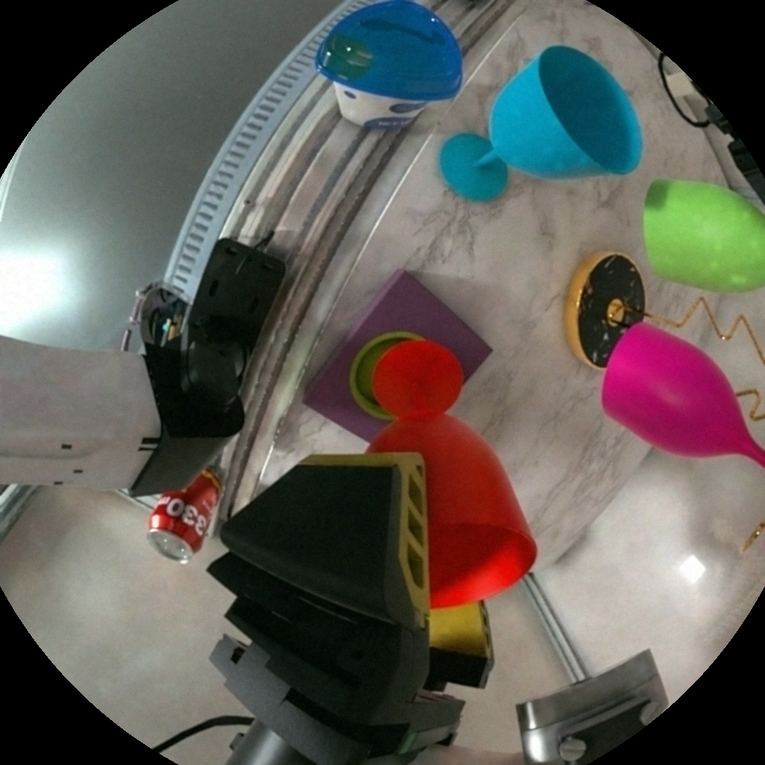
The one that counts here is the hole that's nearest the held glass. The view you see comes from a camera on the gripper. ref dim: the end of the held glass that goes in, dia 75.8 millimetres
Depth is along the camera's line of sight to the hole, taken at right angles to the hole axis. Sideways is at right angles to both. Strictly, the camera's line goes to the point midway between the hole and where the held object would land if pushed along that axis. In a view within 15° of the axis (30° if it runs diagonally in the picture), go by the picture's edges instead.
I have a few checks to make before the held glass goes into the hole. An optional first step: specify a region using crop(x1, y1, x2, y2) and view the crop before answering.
crop(290, 290, 660, 660)
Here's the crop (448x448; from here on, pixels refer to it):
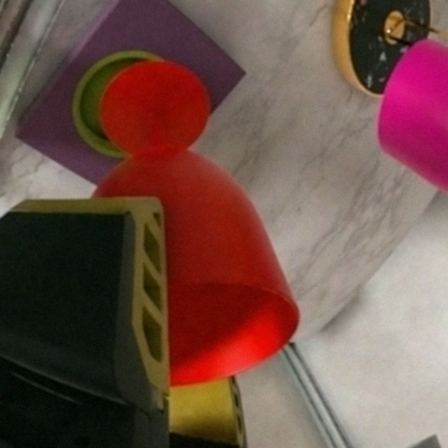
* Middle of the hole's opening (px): (130, 107)
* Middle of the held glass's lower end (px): (155, 112)
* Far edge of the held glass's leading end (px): (177, 153)
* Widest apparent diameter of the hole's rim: 103 px
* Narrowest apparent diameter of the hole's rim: 93 px
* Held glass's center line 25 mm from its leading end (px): (157, 131)
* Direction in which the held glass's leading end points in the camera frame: [0.05, -0.47, 0.88]
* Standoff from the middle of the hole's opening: 27 mm
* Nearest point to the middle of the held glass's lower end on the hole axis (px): (138, 122)
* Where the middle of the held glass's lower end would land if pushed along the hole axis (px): (145, 98)
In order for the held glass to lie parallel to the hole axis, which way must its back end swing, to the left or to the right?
Right
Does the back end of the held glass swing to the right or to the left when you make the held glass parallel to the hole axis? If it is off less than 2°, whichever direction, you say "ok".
Right
